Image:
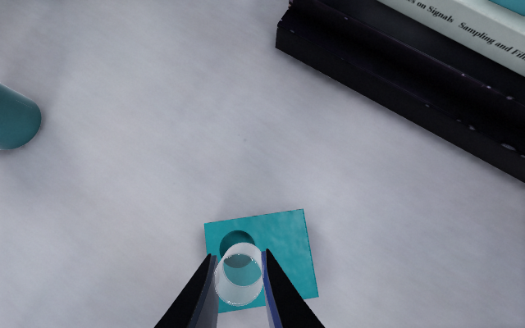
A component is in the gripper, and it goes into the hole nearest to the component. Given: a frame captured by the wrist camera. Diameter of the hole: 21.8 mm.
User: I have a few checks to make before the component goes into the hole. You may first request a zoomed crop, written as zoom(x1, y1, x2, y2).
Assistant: zoom(190, 210, 300, 320)
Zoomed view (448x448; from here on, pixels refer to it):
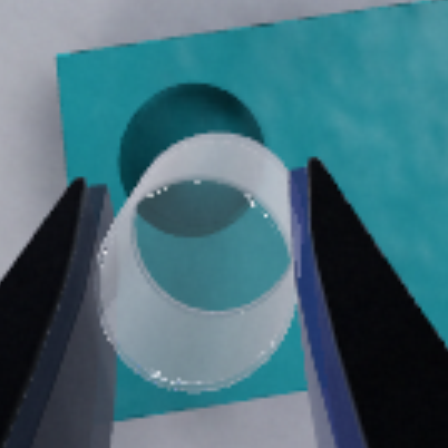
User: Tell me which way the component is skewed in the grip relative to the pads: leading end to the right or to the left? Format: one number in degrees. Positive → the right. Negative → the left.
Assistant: 0
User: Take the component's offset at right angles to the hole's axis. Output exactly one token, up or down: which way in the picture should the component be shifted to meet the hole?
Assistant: up
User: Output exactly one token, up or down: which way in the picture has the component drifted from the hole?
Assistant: down
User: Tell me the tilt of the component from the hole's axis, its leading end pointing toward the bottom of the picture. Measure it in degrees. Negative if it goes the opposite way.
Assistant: -3
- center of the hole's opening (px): [192, 158]
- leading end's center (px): [216, 223]
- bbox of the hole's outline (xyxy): [118, 83, 265, 237]
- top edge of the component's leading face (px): [217, 132]
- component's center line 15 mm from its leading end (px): [205, 255]
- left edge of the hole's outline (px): [118, 159]
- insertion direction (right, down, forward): [-0.01, 0.22, 0.98]
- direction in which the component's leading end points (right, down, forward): [0.00, 0.17, 0.99]
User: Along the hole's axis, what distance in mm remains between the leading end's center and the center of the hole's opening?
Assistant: Hard to tell from nearly end-on: about 23 to 40 mm. A side view would help.
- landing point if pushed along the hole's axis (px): [229, 186]
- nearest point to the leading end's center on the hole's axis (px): [170, 188]
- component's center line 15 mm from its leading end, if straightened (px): [208, 248]
